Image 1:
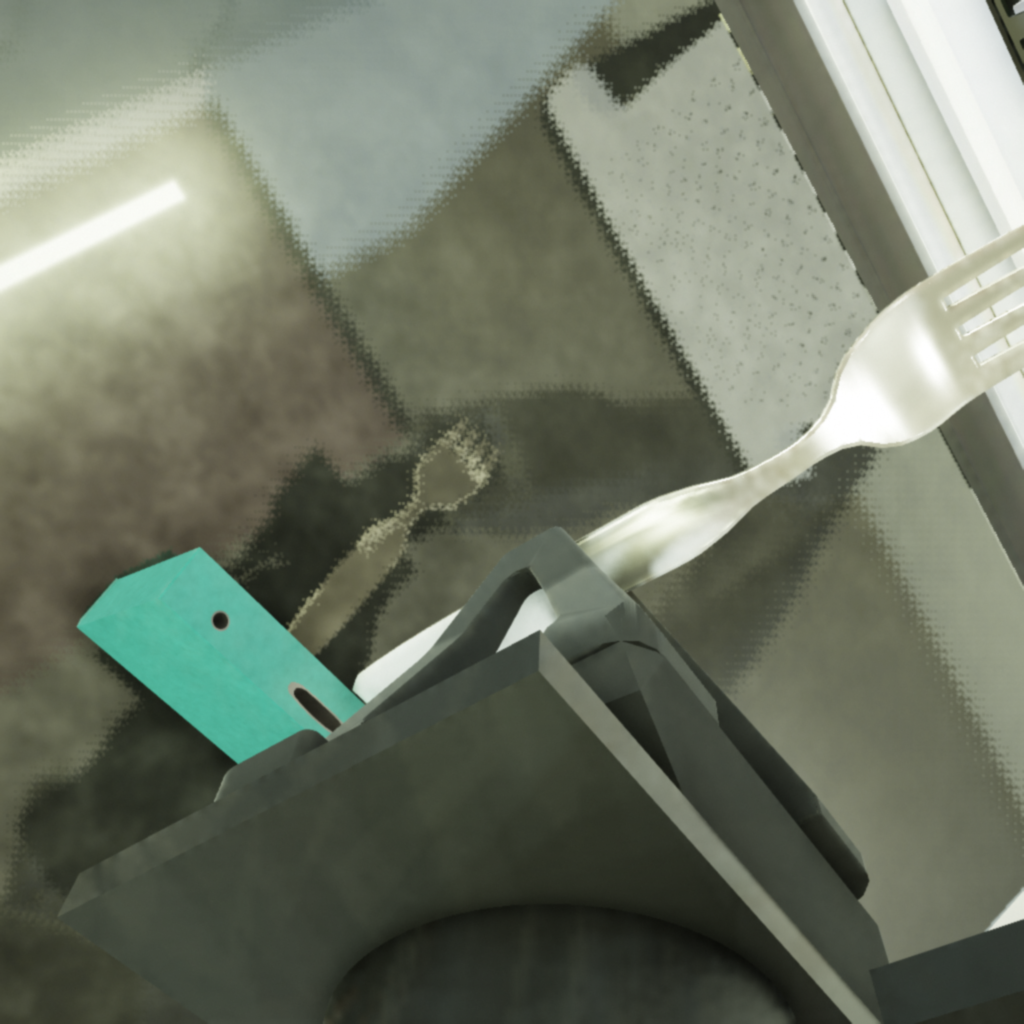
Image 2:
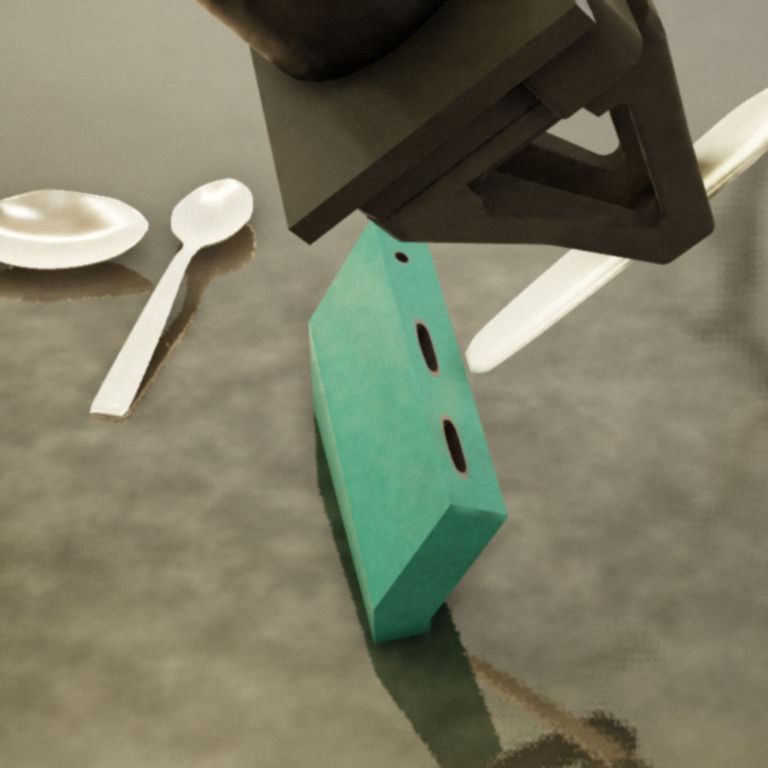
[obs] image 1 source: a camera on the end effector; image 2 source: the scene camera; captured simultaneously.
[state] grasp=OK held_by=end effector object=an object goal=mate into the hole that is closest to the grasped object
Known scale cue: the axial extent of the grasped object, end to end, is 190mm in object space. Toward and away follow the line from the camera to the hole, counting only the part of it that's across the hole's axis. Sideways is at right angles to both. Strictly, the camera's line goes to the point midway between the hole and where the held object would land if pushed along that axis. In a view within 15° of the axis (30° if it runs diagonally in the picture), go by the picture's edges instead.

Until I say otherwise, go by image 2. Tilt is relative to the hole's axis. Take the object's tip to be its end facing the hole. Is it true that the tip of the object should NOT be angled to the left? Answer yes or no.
yes
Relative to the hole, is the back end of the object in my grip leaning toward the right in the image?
Yes
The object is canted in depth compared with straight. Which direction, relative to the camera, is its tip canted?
Toward the camera
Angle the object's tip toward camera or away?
away
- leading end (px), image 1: (361, 698)
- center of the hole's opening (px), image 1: (318, 711)
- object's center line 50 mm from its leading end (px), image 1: (535, 599)
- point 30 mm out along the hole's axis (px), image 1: (408, 697)
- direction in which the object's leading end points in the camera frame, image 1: [-0.79, 0.48, 0.38]
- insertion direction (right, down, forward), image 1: [-0.73, 0.23, 0.64]
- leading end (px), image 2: (468, 363)
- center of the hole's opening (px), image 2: (426, 347)
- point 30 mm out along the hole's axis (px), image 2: (487, 255)
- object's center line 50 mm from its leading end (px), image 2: (634, 231)
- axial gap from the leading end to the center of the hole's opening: 3 mm
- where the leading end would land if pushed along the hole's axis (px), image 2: (462, 372)
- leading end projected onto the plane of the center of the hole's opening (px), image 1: (353, 699)
